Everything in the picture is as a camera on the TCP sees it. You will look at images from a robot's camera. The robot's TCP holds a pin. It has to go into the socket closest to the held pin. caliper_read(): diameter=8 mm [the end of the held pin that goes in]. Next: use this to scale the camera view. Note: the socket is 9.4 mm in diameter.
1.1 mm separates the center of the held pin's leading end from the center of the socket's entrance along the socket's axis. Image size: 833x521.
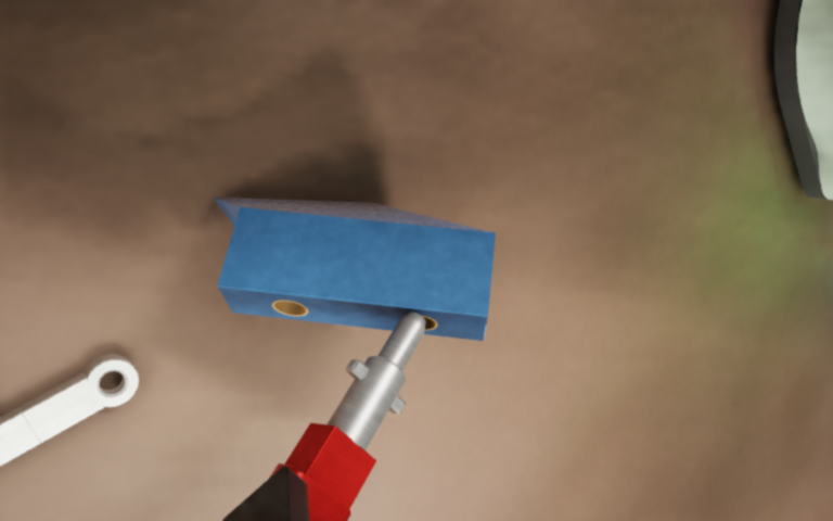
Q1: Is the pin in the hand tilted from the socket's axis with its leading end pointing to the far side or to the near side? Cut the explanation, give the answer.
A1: far side
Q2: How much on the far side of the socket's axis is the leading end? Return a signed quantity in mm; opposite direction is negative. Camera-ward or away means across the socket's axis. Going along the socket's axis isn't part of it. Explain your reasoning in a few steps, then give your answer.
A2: Leading end at (417, 317), socket at (419, 322)
Gap along the axis ≈ 1.1 mm
Pushed straight in, it lands at (418, 314)
Its miss has a component of 8.5 px to the near side
Scale that way ≈ 1.41 px/mm
Offset = 8.5 / 1.41 = 6.0 mm
Final answer: -6.0
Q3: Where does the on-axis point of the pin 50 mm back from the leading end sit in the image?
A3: (325, 472)
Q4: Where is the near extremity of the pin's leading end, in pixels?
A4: (418, 312)
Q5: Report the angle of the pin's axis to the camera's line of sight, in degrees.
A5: 64°
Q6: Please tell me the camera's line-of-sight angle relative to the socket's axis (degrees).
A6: 66°
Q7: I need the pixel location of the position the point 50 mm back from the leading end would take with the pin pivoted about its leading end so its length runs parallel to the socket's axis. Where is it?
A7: (391, 497)
